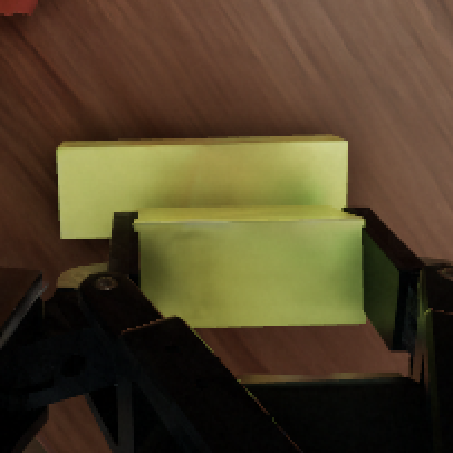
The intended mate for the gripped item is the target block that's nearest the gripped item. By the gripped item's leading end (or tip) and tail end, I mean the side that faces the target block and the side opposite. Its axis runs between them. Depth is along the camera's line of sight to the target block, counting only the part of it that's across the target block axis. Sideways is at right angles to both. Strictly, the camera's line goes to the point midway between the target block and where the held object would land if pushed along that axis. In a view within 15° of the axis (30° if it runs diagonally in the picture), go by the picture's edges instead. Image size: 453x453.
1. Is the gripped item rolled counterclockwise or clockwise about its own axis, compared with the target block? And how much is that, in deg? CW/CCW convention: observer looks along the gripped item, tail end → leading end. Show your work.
Across its leading end, its midline runs from [134, 252] to [329, 248]
Matched to the target block, that would run from [134, 253] to [329, 247]
So it's rolled about 1° clockwise
Answer: 1° clockwise

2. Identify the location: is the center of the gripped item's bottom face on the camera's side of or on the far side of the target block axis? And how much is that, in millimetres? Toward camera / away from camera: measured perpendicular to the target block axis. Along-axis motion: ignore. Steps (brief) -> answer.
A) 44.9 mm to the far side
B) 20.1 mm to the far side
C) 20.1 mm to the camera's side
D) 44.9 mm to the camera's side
Leading end at [232, 250], target block at [203, 190]
Gap along the axis ≈ 3.6 mm
Pushed straight on, it lands at [230, 246]
Its miss has a component of 62.1 px away from the camera
Scale that way ≈ 3.09 px/mm
Offset = 62.1 / 3.09 = 20.1 mm
Answer: B

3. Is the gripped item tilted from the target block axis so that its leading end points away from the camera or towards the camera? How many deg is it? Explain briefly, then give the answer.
If it were straight, the gripped item would be seen about 22° from end-on
It's seen about 16° from end-on
Its tail end leans 22 - 16 = 6° towards the camera, so its leading end points away from the camera
Answer: 6° away

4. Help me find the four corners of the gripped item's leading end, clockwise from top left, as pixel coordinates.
[134, 207], [328, 204], [329, 293], [135, 297]

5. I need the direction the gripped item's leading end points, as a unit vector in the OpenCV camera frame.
[-0.02, -0.01, 1.00]

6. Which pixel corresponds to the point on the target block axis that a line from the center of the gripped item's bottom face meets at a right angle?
[204, 193]
